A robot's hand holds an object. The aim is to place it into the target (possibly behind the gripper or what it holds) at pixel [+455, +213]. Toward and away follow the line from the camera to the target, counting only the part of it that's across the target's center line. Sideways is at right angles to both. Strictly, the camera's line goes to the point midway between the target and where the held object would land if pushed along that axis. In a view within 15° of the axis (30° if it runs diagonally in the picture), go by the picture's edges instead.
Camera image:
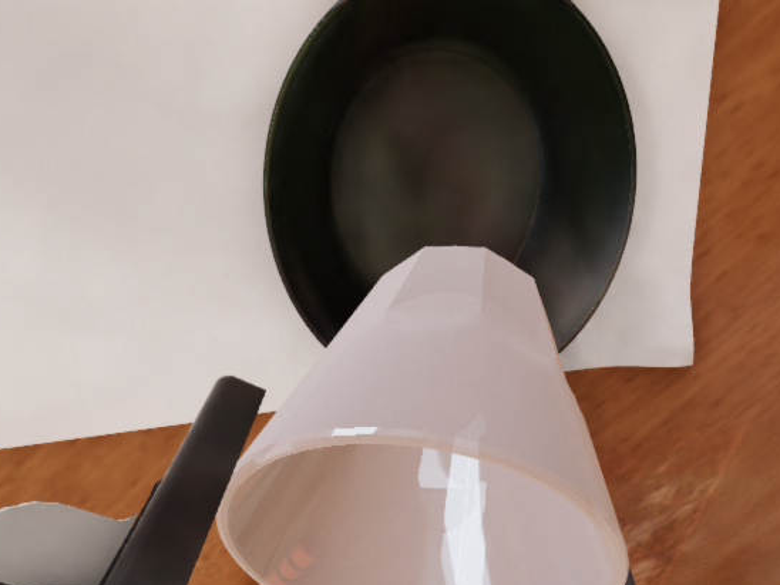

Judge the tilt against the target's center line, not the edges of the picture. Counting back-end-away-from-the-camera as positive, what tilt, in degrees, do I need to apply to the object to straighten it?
-10 degrees

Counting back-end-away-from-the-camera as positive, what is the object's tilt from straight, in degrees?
10 degrees

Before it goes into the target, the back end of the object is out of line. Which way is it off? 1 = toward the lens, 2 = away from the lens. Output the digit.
2

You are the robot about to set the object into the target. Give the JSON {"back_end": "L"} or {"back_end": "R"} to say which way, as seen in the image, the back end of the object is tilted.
{"back_end": "L"}

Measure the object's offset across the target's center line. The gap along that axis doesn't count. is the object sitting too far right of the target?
no

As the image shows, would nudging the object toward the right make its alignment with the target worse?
No

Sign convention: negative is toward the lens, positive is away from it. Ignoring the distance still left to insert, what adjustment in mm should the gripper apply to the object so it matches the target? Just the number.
-14
